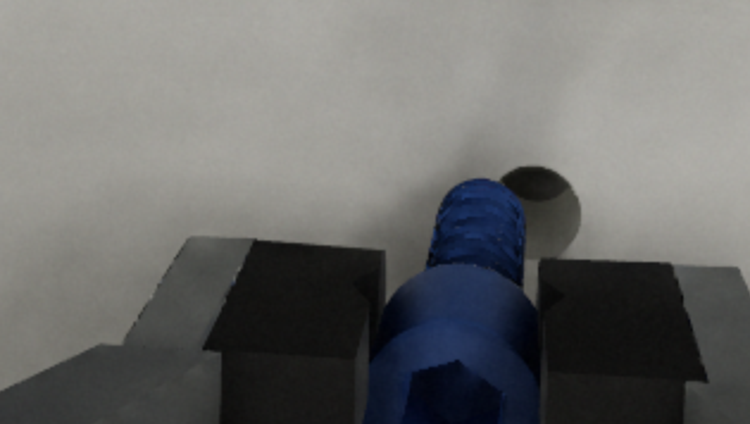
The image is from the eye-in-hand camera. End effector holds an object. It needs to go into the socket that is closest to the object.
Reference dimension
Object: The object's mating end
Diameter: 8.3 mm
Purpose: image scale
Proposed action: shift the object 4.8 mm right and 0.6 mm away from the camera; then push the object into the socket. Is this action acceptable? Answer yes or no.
No. Swing the object's rear end 3° towards the camera, pivoting on its leading end. Then make that move, and guide it straight in.

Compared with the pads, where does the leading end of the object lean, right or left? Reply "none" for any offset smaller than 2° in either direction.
right

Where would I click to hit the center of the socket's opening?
(533, 213)

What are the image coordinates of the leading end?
(481, 218)

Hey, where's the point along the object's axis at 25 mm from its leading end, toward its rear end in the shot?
(455, 380)

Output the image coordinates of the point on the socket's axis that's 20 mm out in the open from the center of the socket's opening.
(528, 317)

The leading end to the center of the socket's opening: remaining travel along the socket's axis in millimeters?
4.4 mm

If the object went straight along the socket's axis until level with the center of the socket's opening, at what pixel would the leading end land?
(484, 199)
